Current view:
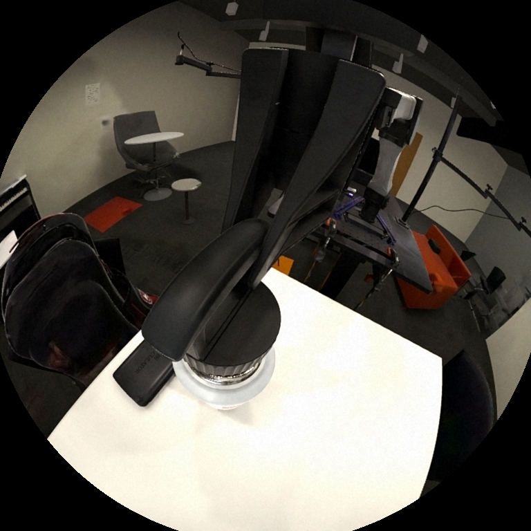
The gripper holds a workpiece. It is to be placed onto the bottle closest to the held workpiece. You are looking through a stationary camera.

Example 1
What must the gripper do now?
Swing the workpiece's top 2° left and 3° towards the camera, pivoting on its lower end. Move the workpiece 1.7 mm right and 4.4 mm towards the camera. Then slide it straight on.
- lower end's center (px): (221, 325)
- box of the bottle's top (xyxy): [182, 303, 265, 379]
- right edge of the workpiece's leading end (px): (272, 327)
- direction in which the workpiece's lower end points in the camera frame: [-0.23, 0.72, 0.65]
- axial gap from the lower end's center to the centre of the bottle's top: 10.7 mm
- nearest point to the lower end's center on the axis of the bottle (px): (223, 332)
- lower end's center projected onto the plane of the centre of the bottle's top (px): (221, 332)
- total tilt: 4°
